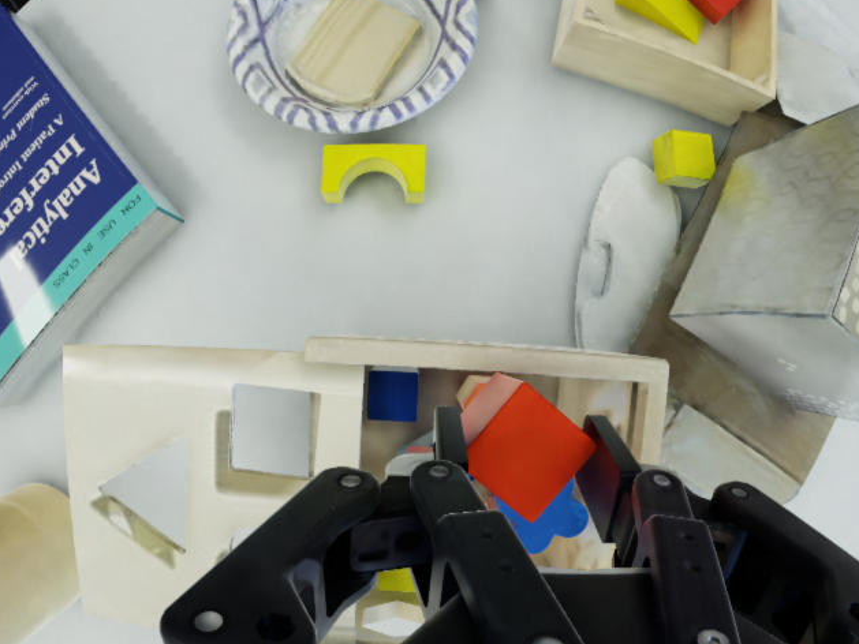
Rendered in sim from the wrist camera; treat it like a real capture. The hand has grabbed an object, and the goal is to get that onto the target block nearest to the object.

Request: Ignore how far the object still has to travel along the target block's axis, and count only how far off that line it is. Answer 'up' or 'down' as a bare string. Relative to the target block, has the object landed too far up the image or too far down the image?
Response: up

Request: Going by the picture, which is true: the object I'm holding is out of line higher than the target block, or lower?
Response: higher

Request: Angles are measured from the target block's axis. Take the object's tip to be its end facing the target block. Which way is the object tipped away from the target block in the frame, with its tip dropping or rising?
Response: dropping

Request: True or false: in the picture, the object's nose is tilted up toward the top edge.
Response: False

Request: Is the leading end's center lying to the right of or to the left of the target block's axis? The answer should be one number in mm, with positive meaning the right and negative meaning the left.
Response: -6

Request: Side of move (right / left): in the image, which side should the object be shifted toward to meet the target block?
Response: Right

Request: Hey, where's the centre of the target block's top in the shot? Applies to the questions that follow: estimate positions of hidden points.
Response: (490, 408)

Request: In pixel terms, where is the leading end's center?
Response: (500, 425)

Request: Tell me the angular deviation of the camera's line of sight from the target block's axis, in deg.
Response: 11°

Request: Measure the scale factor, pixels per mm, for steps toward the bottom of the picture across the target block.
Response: 2.0

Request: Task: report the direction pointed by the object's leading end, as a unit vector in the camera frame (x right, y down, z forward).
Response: [0.00, -0.10, 0.99]

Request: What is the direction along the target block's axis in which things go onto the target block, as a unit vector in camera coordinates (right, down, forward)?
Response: [0.00, -0.13, 0.99]

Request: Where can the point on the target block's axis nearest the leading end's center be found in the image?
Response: (517, 435)

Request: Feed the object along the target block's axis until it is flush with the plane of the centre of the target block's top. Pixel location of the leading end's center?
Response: (478, 400)
